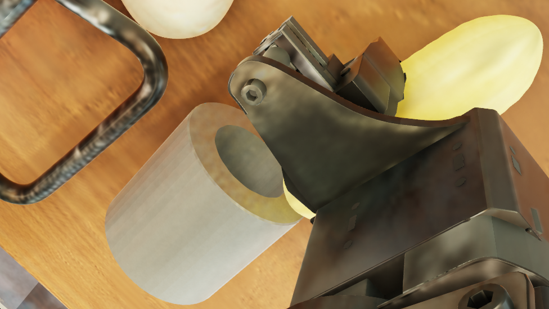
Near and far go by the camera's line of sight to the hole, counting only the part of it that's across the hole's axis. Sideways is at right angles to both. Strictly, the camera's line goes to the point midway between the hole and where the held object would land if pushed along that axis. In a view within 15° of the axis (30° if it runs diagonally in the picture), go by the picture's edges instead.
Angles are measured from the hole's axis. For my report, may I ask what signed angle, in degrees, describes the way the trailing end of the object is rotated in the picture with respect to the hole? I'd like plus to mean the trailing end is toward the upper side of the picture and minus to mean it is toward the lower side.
-5°
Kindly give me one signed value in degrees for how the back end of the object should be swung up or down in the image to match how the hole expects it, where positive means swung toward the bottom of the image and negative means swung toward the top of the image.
-5°
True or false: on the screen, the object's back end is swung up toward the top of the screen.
False
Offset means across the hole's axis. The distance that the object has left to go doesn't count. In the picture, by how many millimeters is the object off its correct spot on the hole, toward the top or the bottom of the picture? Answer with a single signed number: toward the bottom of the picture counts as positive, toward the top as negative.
+20 mm
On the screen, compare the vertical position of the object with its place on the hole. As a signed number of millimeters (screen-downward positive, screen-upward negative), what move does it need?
-20 mm
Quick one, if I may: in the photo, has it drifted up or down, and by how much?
Down, 20 mm
